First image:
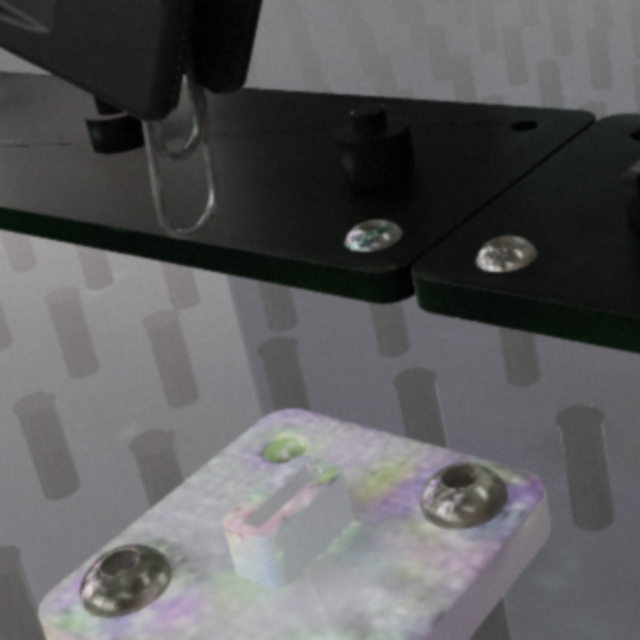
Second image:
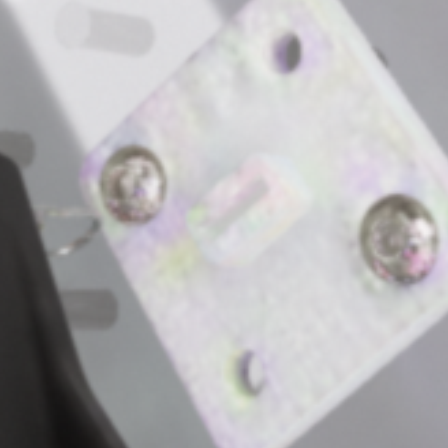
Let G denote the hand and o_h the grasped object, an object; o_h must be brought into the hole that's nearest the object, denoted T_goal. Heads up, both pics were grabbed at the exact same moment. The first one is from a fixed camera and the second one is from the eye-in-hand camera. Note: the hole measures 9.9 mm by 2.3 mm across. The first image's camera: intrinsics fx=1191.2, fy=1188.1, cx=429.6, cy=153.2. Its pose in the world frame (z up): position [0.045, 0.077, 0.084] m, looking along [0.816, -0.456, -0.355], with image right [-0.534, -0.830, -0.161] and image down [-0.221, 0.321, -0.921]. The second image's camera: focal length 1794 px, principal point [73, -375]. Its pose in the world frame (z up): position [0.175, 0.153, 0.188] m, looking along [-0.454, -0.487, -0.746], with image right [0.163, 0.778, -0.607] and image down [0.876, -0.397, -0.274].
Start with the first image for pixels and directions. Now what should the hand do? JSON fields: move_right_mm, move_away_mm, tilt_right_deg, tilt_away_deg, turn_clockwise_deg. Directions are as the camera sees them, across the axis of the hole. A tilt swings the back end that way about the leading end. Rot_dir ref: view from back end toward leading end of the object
{"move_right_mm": 2.4, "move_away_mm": -3.1, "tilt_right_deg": -6, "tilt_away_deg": 0, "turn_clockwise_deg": 0}
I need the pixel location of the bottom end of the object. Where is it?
[193, 237]
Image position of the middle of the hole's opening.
[283, 494]
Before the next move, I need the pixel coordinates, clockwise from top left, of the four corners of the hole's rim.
[242, 520], [306, 464], [322, 469], [259, 526]
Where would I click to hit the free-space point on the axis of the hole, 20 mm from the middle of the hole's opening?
[240, 323]
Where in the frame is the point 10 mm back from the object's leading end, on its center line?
[178, 137]
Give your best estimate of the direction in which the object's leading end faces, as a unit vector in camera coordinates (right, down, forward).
[0.07, 0.94, 0.33]
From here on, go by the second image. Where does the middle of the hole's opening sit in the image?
[233, 208]
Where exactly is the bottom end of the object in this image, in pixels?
[93, 235]
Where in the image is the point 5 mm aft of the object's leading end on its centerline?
[58, 233]
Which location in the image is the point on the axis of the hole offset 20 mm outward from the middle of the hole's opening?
[127, 202]
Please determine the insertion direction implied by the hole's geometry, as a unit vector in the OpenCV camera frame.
[0.61, 0.27, 0.75]
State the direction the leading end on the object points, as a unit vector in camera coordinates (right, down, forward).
[0.68, 0.26, 0.68]
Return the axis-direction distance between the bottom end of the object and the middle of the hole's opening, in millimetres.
29
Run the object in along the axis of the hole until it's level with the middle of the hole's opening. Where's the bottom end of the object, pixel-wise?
[250, 240]
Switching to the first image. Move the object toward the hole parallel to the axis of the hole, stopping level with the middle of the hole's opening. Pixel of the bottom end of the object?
[256, 483]
